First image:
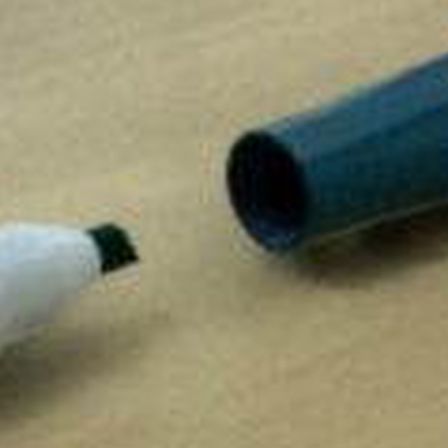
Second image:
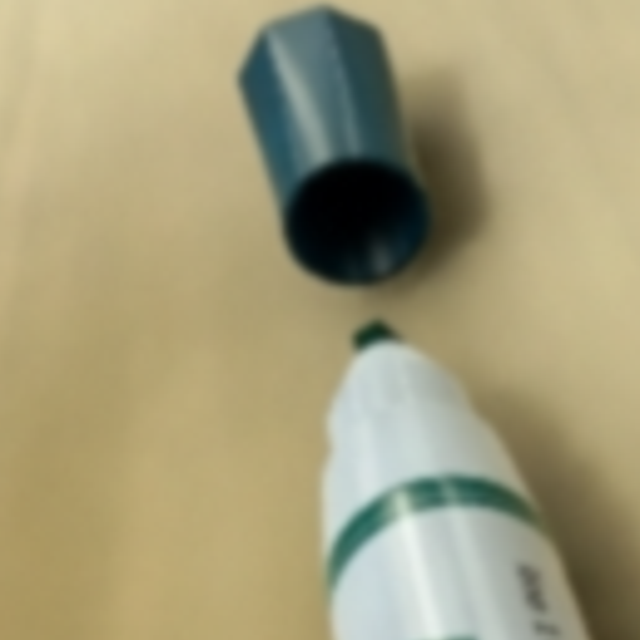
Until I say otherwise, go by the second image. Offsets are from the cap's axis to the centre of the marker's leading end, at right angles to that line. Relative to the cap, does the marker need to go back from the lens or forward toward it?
Forward toward the lens, 1.8 mm.

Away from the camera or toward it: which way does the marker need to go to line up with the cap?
toward

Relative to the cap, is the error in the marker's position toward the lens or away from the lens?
Away from the lens
